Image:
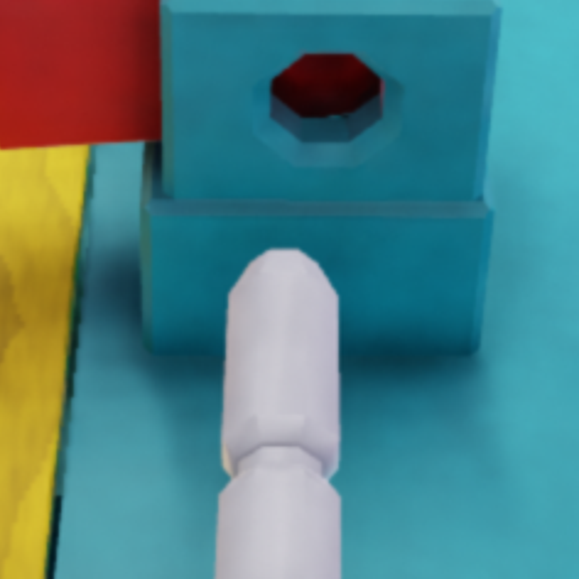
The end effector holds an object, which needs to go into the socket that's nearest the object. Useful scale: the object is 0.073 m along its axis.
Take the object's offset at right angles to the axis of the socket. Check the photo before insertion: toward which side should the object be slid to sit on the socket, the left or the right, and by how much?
The right, 4 mm

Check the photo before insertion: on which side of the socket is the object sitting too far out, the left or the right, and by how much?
The left, 4 mm

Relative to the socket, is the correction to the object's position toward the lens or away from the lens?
Away from the lens

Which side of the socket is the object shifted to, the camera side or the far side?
The camera side, 1 mm.

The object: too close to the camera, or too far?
Too close

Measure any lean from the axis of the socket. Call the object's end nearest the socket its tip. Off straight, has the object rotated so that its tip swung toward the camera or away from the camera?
Toward the camera

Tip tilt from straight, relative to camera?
3° toward the camera.
